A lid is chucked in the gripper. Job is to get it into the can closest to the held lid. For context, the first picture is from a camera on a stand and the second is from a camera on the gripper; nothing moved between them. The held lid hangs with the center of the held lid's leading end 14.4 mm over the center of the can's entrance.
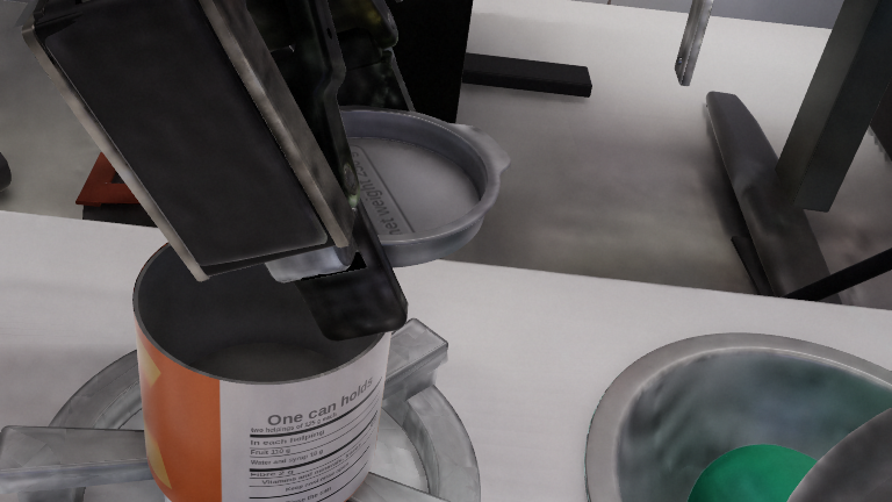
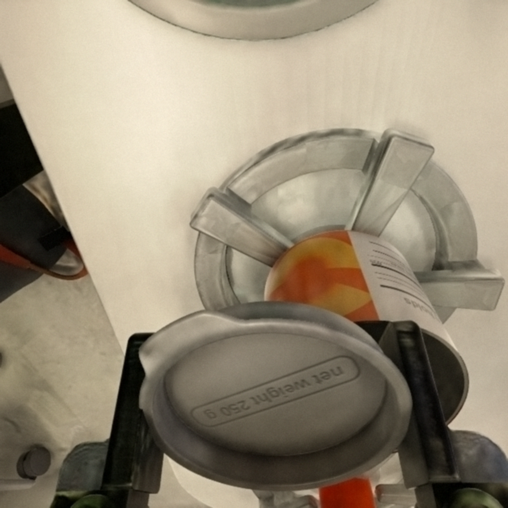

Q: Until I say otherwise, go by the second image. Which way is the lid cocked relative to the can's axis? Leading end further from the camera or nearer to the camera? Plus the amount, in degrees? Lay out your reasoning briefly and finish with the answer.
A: If it were straight, the lid would be seen about 50° from end-on
It's seen about 52° from end-on
Its rear end leans 52 - 50 = 2° further from the camera, so its leading end points nearer to the camera
Final answer: Nearer, 2°
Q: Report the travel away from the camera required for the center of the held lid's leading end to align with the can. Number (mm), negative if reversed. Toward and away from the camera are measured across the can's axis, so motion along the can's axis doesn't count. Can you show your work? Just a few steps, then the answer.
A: The second image: leading end at (273, 389), can at (362, 397)
The first image: leading end at (372, 197), can at (267, 292)
Let g be the gap along the axis, d the offset away from the second image's camera, and s the offset to the right in the second image
s ≈ -25.1 mm
In the second image it looks -5.4 mm out along the axis: 0.79 g + 0.61 d + 0.07 s = -5.4
In the first image it looks 26.8 mm across the axis (right is positive): -0.99 d - 0.1 s = 26.8
Solving: g = 14.3 mm, d = -24.5 mm
Final answer: +24.5
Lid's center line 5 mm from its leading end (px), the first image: (373, 181)
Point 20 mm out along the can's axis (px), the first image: (268, 228)
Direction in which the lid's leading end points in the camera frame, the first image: [-0.10, 0.79, 0.60]
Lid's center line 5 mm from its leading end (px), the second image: (273, 406)
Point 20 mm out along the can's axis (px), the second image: (377, 457)
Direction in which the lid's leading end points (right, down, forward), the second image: [0.04, -0.54, 0.84]
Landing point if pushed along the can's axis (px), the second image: (273, 350)
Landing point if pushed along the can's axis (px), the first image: (367, 240)
